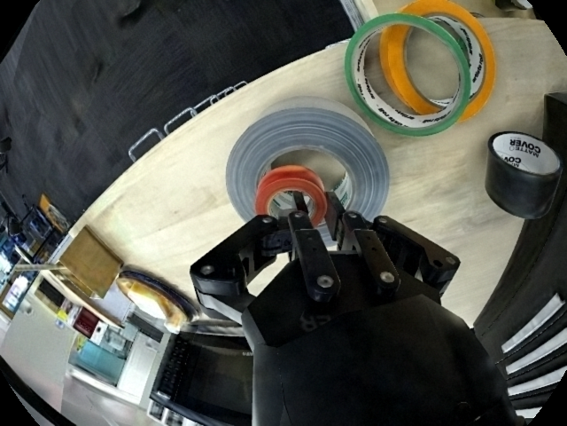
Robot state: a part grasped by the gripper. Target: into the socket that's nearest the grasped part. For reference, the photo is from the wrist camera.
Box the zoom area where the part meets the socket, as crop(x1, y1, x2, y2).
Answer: crop(190, 90, 410, 310)
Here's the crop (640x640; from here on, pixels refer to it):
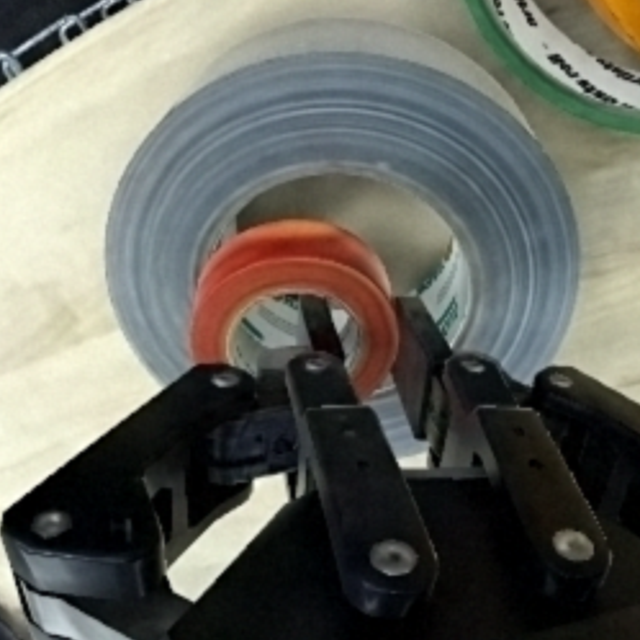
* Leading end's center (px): (293, 305)
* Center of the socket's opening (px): (337, 297)
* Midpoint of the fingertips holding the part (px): (360, 329)
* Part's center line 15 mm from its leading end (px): (296, 338)
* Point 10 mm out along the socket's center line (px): (335, 318)
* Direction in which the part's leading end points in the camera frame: [-0.02, -0.63, 0.78]
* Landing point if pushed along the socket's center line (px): (295, 293)
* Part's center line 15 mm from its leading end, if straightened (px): (287, 339)

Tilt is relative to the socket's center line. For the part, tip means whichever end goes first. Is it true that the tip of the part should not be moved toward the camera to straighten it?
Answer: No

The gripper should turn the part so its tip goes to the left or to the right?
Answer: So the tip goes to the right.

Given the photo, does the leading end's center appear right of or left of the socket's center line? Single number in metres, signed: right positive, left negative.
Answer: -0.0118

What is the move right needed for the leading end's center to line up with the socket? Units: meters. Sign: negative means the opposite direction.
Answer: 0.0118
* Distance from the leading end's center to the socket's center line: 0.0118 m
